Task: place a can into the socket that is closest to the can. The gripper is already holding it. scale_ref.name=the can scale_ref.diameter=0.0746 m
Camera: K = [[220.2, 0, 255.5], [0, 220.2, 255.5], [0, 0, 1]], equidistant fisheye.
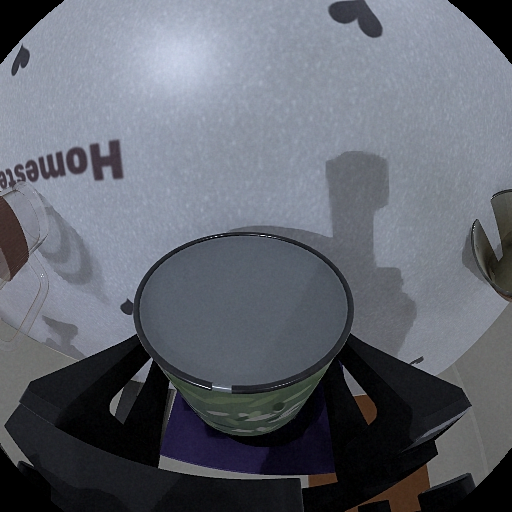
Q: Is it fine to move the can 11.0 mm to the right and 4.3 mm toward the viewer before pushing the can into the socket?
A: Yes. It's already straight, so go ahead.
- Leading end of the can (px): [246, 379]
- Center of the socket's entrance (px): [264, 388]
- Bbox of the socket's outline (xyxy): [201, 339, 325, 446]
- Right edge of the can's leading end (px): [308, 379]
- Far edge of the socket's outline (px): [265, 338]
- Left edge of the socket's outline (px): [202, 384]
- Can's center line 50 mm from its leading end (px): [244, 332]
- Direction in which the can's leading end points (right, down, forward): [-0.02, 0.82, 0.57]
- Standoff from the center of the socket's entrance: 4.2 mm
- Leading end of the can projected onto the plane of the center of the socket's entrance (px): [246, 381]
